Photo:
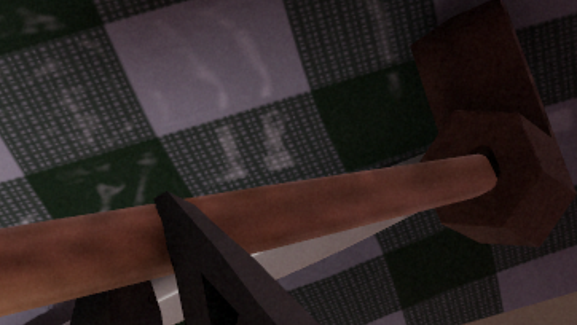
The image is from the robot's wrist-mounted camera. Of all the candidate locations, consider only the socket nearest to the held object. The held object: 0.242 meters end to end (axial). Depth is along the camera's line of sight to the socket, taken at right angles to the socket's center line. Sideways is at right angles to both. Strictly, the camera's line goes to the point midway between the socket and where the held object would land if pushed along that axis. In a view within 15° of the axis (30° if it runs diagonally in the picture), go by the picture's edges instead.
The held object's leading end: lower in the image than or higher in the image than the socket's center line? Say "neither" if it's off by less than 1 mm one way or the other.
lower
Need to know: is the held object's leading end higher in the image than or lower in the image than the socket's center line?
lower
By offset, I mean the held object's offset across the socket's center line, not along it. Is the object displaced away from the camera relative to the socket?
No
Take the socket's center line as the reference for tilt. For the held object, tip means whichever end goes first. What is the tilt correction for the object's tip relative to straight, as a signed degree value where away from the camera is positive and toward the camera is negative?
-12.7°
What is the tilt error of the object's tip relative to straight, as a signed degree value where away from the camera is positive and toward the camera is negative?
+12.7°
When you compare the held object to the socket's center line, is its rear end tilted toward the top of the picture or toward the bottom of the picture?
down
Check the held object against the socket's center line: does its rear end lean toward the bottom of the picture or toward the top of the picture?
down
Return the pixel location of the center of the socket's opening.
(478, 167)
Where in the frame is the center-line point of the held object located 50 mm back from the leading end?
(385, 194)
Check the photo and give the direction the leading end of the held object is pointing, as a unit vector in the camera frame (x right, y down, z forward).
[0.28, -0.12, 0.95]
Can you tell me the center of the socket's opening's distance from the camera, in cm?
26.7 cm
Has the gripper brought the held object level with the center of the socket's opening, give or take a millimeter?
no
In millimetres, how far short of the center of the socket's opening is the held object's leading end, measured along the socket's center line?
11.2 mm
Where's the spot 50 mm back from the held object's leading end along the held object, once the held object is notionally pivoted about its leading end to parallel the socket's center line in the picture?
(348, 98)
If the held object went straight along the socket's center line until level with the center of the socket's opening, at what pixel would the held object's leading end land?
(499, 189)
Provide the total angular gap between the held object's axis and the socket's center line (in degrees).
15.6 degrees
